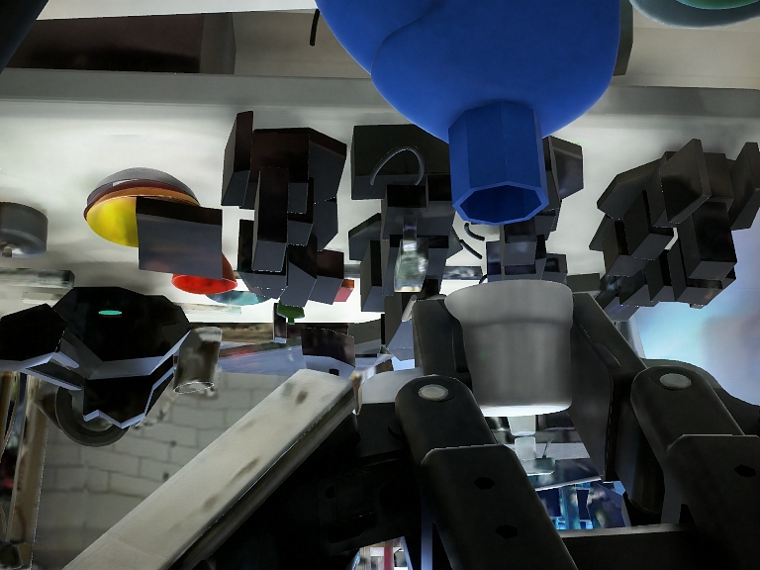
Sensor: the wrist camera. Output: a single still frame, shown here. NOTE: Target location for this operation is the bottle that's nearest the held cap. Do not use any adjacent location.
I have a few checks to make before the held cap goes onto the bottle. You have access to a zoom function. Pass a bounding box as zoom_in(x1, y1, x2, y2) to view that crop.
zoom_in(340, 150, 690, 500)
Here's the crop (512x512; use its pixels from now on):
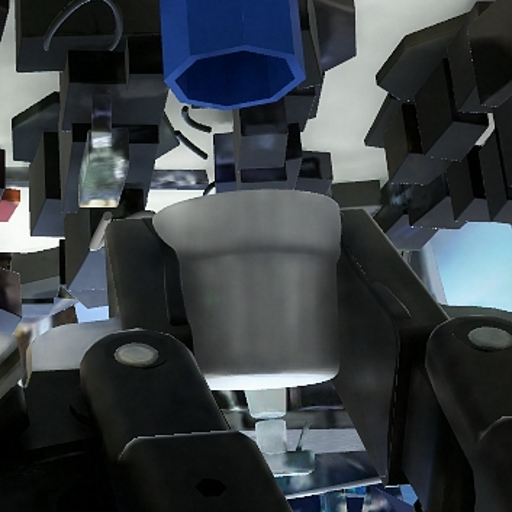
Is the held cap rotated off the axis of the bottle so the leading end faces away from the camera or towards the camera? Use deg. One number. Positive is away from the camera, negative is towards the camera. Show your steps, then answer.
Leading end at (244, 213)
20 mm back along its center line: (255, 359)
If it were straight, that would be at (255, 356)
The difference has a component of 4.2 px away from the camera
At about 1.84 px/mm, that's 4.2 / 1.84 = 2.3 mm
Its back end leans asin(2.3 / 20) = 7° that way, so its leading end points towards the camera
So: -7
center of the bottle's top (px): (234, 79)
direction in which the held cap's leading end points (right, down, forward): [-0.04, -0.96, 0.26]
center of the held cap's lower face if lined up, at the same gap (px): (245, 213)
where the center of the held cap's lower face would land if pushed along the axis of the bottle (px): (233, 79)
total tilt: 7°
